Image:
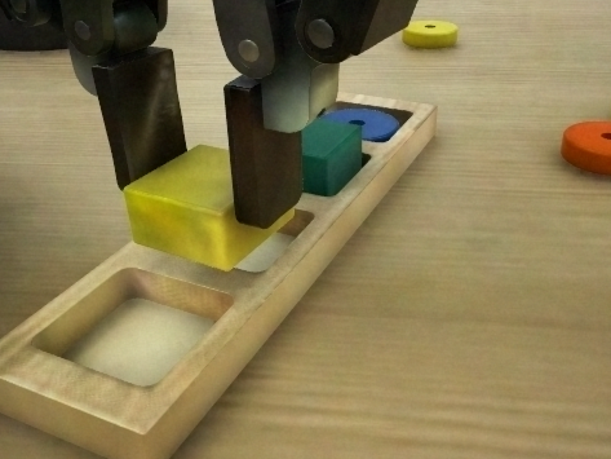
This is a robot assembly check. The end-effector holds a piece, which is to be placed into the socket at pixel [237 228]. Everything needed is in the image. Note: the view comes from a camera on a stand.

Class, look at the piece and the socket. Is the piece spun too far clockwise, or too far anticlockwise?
clockwise
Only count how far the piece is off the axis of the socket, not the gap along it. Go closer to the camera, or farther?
Farther.
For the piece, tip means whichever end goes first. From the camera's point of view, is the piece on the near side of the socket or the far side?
The near side.
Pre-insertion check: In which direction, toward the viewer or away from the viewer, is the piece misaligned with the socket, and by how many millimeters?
Toward the viewer, 27 mm
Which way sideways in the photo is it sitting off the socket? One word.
left
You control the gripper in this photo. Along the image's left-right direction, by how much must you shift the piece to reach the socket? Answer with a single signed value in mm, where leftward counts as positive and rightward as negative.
-6 mm
